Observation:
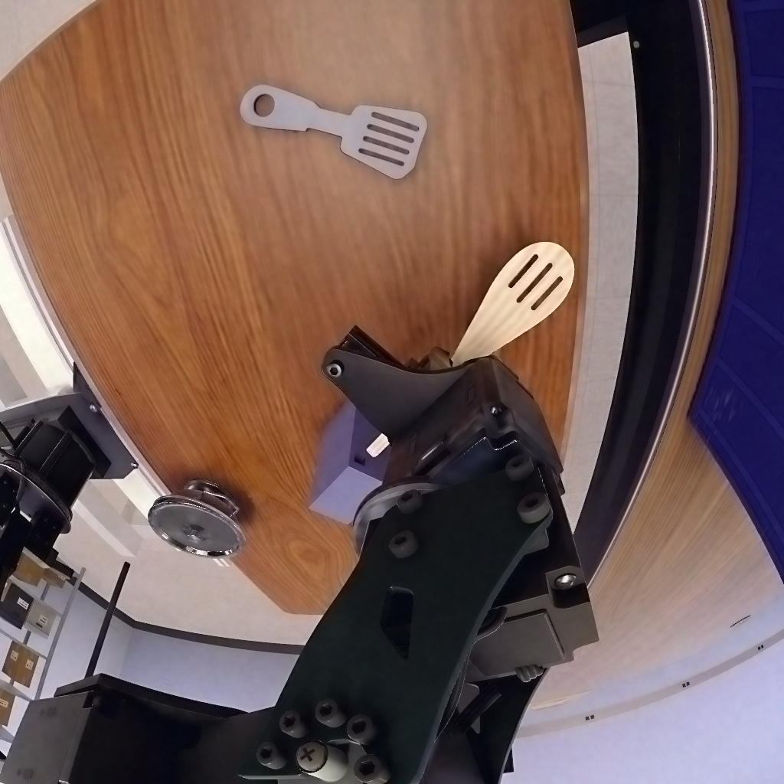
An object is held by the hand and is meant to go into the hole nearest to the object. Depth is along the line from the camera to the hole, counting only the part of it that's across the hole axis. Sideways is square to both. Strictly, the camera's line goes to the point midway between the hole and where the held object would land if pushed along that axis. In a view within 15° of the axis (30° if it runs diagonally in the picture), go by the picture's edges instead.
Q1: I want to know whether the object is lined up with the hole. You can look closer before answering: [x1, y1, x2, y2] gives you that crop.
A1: [320, 410, 420, 510]
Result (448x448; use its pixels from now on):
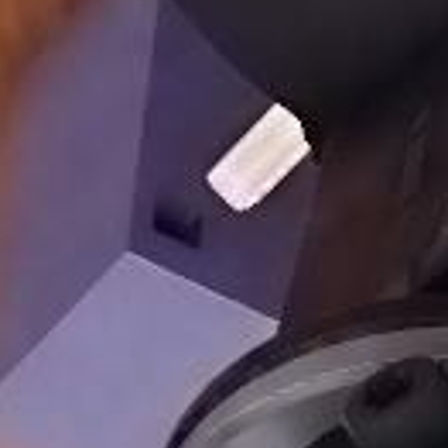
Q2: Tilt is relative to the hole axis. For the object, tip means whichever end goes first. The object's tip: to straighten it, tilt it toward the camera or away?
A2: Away, by 5°.
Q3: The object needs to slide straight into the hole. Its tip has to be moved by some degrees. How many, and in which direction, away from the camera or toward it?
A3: 5 degrees, away from the camera.
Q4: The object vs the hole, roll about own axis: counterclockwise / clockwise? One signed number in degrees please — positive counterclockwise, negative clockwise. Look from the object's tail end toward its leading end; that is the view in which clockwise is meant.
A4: -34
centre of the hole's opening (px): (178, 220)
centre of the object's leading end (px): (231, 190)
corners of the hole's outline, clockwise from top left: (157, 188), (203, 211), (199, 252), (152, 229)
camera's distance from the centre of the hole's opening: 22.3 cm
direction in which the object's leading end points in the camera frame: [-0.61, 0.68, 0.41]
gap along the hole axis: 9.7 mm
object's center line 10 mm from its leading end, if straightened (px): (276, 143)
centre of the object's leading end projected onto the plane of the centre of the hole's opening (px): (189, 232)
